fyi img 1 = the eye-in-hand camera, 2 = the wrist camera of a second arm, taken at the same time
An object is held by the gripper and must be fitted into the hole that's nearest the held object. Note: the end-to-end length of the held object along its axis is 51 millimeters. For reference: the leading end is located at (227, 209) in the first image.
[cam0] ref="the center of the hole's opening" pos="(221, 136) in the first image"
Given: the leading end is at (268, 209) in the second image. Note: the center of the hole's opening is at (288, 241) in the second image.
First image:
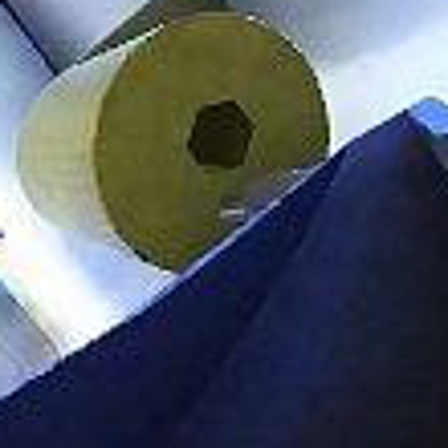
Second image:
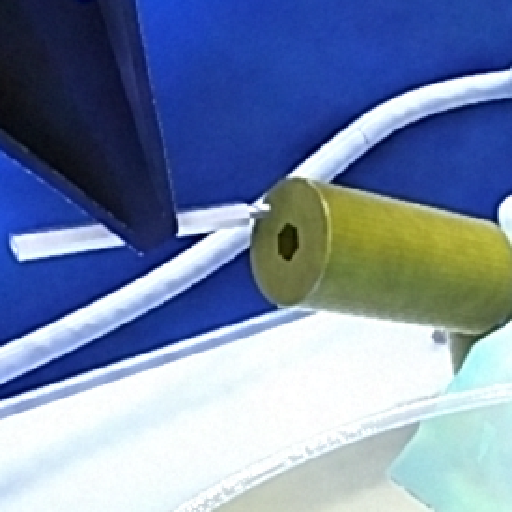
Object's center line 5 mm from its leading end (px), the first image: (259, 203)
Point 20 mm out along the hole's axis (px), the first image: (294, 132)
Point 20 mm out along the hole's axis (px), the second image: (203, 225)
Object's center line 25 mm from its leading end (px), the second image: (150, 226)
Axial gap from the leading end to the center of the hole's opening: 3 mm
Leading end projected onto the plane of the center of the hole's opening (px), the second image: (280, 212)
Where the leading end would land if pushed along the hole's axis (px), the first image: (218, 208)
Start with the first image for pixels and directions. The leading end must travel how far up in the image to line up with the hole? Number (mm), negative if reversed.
+8
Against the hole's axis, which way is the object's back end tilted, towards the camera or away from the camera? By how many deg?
21.9 deg away
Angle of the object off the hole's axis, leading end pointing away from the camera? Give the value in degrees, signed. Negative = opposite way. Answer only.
-21.9
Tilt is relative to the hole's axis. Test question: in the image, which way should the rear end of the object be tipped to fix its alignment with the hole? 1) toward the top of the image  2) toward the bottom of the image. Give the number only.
2
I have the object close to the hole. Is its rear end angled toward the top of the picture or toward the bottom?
Top
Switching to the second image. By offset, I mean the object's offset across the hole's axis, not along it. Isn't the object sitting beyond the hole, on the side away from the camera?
Yes
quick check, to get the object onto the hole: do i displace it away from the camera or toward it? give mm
toward the camera, 5 mm
